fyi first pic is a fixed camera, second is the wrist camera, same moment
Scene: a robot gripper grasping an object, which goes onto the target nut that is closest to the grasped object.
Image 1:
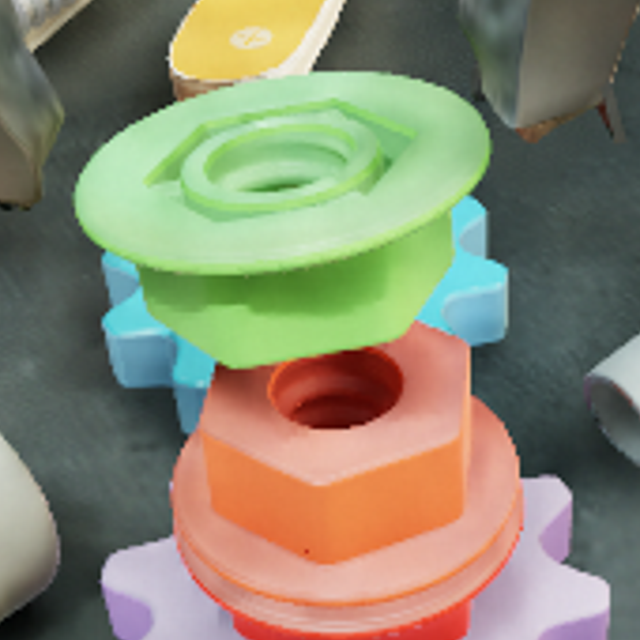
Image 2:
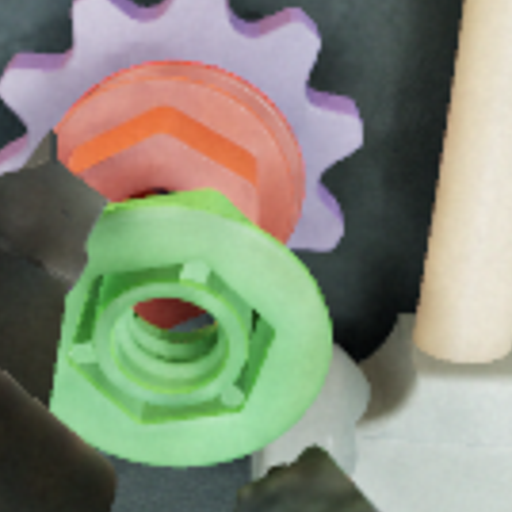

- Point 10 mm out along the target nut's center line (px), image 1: [329, 295]
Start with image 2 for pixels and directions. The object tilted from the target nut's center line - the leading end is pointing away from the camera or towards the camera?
Towards
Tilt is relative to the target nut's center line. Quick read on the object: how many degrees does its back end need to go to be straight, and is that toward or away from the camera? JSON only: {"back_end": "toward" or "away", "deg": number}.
{"back_end": "toward", "deg": 7.3}
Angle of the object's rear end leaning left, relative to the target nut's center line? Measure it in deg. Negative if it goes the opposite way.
2.6
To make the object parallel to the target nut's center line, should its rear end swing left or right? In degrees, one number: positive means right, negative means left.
2.6
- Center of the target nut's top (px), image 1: [337, 382]
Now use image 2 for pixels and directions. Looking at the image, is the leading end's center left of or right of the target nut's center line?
Right
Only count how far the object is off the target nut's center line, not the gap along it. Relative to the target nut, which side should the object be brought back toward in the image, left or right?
Left
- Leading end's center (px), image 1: [301, 286]
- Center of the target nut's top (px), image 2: [158, 236]
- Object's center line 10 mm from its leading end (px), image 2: [171, 334]
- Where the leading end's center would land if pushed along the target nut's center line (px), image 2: [181, 241]
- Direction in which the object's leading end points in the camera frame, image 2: [0.11, -0.33, 0.94]
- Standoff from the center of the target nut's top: 1.26 cm
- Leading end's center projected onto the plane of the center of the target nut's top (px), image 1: [313, 397]
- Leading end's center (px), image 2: [179, 285]
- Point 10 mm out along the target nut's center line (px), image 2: [154, 270]
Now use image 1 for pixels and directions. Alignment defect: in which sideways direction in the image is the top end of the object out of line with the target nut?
Left
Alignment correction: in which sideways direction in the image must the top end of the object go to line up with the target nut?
Right
